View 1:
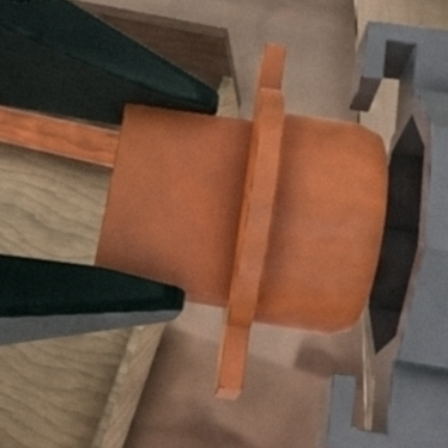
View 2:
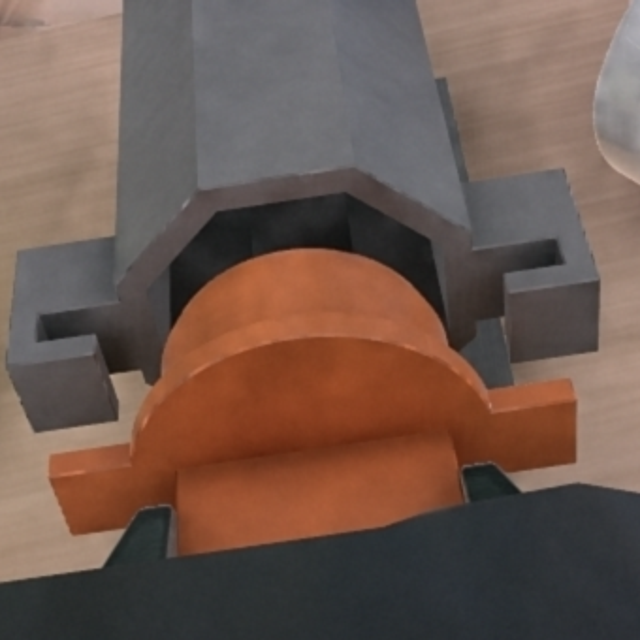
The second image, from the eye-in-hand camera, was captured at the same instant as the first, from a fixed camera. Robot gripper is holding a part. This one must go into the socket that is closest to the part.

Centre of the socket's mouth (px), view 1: [393, 235]
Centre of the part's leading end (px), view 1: [362, 232]
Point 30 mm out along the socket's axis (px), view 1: [224, 210]
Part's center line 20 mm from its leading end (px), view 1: [251, 214]
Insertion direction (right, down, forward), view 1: [0.98, 0.14, -0.13]
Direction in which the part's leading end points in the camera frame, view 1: [0.98, 0.15, -0.09]
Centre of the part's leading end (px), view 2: [303, 349]
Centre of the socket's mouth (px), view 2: [302, 312]
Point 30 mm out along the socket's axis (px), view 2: [320, 483]
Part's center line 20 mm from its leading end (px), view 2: [315, 458]
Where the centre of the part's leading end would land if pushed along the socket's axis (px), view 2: [300, 322]
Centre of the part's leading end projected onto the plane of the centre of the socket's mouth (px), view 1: [391, 236]

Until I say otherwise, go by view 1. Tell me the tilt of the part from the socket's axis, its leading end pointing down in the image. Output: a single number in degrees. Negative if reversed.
0.5

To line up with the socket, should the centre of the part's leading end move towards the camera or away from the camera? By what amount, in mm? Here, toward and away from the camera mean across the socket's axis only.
1.9 mm towards

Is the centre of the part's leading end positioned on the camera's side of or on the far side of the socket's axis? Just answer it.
Far side

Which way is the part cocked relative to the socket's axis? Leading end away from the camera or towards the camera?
Away

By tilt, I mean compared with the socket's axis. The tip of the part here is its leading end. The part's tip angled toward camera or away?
away

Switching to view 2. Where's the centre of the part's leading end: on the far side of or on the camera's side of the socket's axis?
Far side

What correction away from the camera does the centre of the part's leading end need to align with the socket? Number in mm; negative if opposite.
-1.9
